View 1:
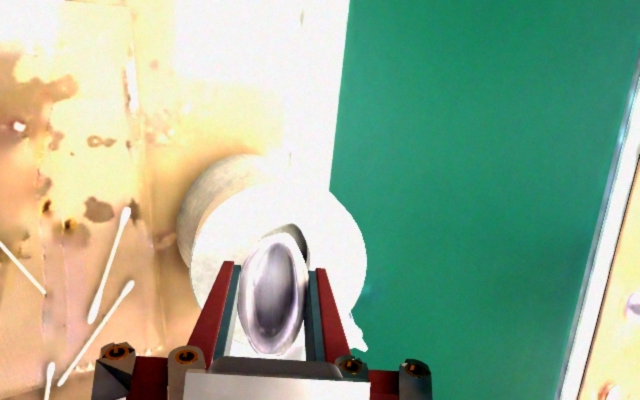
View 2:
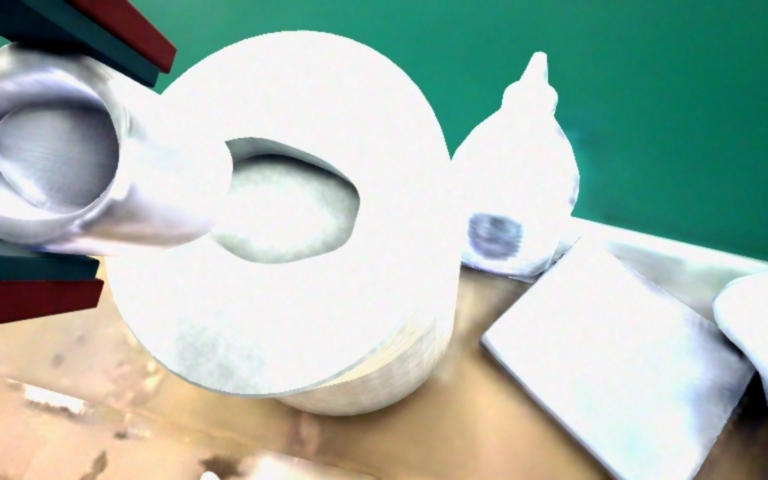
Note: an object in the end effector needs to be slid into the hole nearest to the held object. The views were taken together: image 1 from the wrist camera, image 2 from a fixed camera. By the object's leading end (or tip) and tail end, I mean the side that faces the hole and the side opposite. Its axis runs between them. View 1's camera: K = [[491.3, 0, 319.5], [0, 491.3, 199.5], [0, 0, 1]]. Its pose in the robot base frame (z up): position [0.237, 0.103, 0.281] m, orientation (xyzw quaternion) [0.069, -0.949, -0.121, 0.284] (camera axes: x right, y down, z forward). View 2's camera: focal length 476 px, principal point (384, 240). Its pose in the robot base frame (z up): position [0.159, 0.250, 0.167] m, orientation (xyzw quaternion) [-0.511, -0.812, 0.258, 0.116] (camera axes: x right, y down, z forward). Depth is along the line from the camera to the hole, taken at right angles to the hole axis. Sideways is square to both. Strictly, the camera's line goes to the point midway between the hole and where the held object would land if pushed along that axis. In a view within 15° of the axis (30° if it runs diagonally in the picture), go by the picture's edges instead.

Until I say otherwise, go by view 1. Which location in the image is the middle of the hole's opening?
(280, 269)

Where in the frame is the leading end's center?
(273, 285)

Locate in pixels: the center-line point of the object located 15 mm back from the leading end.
(272, 296)

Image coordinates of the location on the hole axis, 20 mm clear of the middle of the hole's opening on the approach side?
(284, 285)

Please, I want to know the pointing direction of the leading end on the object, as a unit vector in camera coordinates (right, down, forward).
[-0.08, -0.11, 0.99]

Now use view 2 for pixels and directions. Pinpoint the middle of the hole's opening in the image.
(261, 199)

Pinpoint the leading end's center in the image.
(119, 171)

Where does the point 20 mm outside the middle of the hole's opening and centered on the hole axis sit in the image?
(211, 169)

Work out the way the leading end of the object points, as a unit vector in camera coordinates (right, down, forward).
[0.37, 0.14, 0.92]

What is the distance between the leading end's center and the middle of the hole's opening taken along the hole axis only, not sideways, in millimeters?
34 mm

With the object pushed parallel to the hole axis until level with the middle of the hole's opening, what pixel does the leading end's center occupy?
(231, 221)

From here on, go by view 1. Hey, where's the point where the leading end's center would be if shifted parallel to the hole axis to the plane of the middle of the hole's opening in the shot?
(267, 258)

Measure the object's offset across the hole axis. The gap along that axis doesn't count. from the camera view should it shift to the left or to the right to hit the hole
to the right

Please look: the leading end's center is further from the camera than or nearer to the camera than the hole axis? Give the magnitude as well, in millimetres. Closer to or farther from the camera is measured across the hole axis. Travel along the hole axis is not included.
Nearer, 7 mm

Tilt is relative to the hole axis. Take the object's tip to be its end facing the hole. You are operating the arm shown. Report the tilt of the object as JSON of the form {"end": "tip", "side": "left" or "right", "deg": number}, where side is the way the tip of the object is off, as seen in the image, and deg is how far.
{"end": "tip", "side": "right", "deg": 4}

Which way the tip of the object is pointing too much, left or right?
It points too much to the right.

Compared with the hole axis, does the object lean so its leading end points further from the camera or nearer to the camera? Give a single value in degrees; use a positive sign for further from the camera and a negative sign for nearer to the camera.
8
